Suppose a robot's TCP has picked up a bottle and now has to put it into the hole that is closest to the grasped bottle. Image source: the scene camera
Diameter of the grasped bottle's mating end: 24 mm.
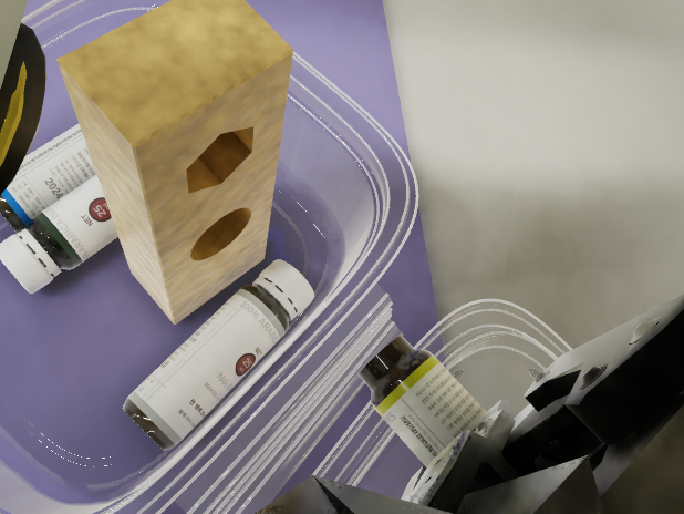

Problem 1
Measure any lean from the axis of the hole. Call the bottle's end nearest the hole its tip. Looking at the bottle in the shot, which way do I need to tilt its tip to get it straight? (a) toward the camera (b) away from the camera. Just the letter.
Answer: a

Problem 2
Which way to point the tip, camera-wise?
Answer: Toward the camera.

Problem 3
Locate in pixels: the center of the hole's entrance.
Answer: (221, 234)

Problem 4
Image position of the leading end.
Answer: (380, 355)

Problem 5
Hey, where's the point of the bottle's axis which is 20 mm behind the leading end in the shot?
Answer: (425, 404)

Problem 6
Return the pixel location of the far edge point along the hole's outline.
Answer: (230, 242)

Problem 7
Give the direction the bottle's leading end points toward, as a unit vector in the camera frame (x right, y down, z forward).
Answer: [-0.66, -0.71, 0.25]

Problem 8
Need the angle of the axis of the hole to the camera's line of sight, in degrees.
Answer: 70

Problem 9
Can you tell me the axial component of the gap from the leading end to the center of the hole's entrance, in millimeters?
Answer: 63.8

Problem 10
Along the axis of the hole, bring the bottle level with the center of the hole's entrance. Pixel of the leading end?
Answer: (248, 209)

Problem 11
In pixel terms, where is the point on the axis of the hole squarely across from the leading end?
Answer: (351, 381)
